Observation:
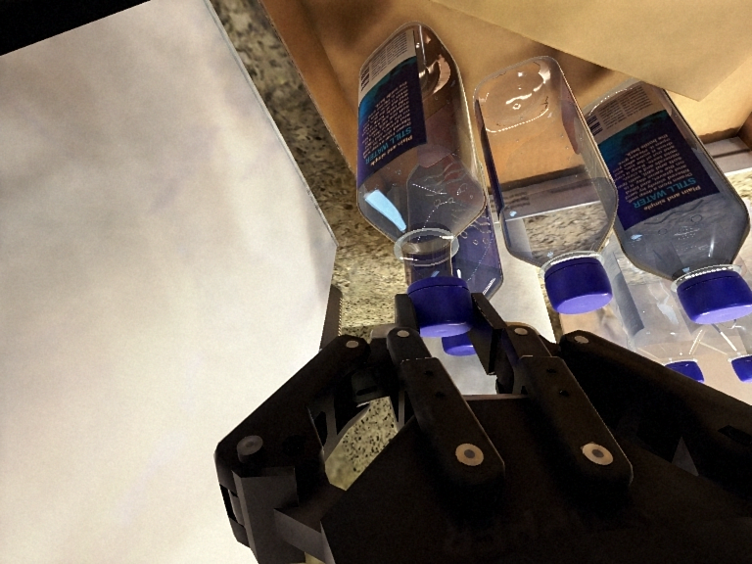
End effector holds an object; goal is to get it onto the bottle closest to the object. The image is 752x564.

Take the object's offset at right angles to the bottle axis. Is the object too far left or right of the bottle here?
right
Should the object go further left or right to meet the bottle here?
left
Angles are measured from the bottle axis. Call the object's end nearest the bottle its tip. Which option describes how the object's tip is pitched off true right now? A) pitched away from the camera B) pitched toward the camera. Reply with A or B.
B
